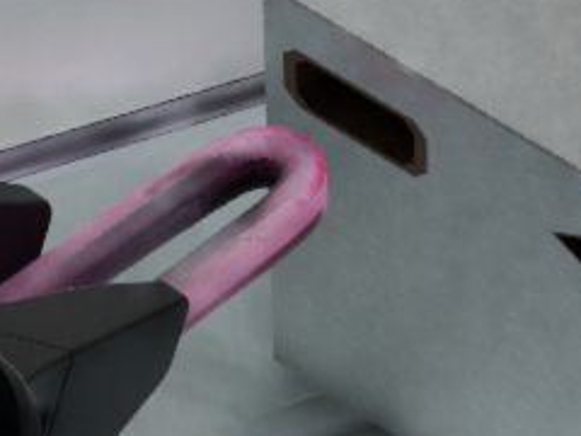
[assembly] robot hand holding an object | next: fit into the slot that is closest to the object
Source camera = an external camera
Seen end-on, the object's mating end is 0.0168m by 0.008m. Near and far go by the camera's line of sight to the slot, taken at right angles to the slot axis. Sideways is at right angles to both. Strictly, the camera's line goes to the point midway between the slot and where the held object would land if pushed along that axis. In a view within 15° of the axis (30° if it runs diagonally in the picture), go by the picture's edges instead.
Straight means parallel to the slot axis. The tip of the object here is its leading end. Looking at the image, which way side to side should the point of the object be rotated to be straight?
Left
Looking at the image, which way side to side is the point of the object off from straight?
Right
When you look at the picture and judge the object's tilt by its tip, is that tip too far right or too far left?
The tip is too far right.
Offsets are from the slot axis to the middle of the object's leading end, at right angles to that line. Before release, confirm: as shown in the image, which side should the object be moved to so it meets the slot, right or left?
Right
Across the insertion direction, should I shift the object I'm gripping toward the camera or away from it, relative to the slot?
I should shift it away from the camera.
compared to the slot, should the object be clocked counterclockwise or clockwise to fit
clockwise
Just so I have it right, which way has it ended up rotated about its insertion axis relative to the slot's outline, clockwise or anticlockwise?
Anticlockwise
